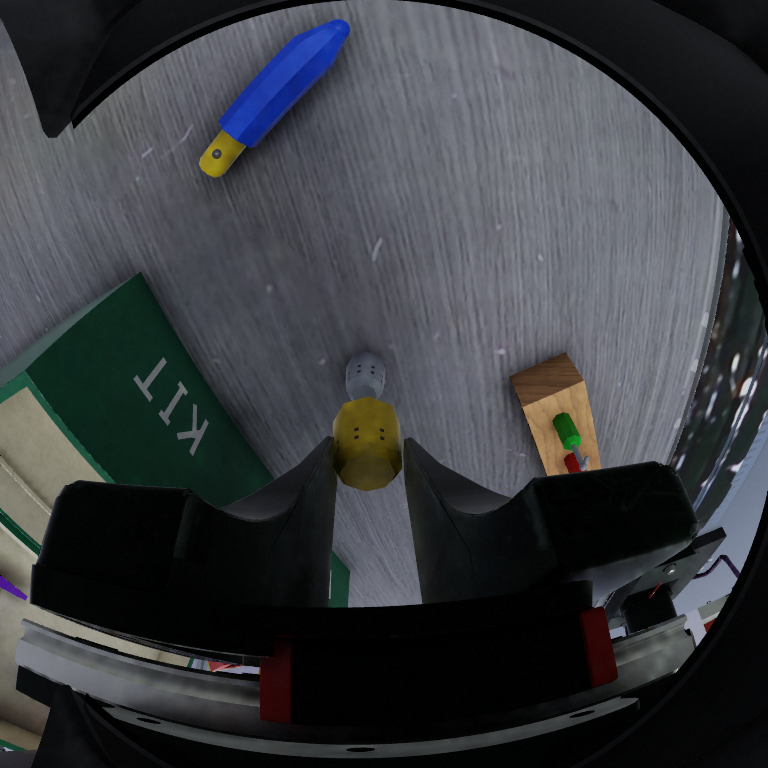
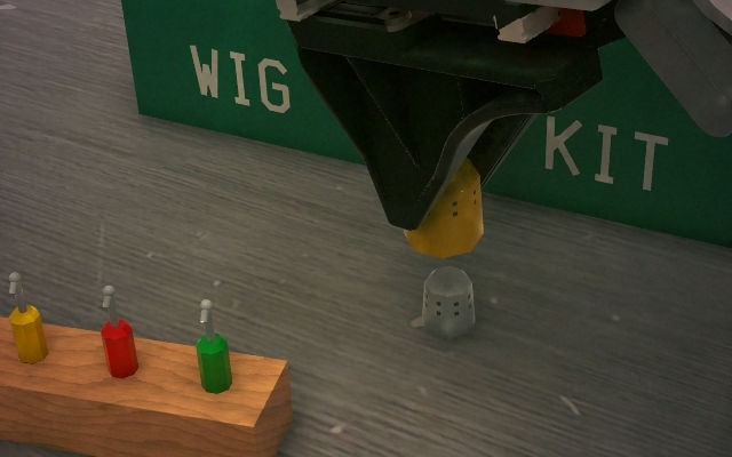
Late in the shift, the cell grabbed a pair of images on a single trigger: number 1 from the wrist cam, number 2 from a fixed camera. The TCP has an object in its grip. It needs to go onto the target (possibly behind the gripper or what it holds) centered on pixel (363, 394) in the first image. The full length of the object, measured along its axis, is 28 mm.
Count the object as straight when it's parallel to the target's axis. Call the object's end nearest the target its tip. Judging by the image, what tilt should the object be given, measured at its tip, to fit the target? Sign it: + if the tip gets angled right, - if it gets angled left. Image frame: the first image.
3°

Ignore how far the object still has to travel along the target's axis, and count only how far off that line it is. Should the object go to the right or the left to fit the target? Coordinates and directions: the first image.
It should go to the left.

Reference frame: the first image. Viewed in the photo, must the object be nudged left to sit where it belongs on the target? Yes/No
Yes

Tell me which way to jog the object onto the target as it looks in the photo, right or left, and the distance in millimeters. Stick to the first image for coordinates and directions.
Left, 1.9 millimeters

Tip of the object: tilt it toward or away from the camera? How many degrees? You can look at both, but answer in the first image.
Toward, 2°

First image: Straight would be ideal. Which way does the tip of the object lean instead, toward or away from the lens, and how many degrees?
Away from the lens, 2°
